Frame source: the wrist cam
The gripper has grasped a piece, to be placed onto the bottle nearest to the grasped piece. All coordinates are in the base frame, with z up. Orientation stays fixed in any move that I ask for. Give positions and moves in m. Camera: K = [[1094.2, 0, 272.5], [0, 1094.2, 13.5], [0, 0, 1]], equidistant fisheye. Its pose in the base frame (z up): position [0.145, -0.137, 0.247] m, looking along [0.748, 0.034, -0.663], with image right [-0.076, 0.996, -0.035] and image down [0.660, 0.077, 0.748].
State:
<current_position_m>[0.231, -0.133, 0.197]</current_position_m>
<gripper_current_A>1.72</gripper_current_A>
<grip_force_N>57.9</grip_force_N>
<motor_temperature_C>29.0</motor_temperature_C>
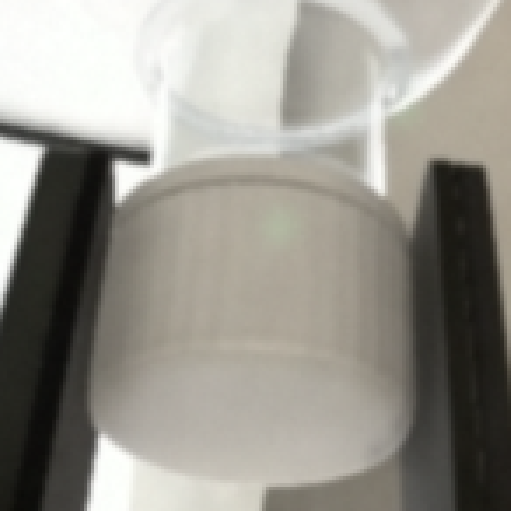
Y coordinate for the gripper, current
-0.133 m

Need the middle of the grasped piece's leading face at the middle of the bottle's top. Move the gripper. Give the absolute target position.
[0.232, -0.133, 0.192]

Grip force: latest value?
57.9 N
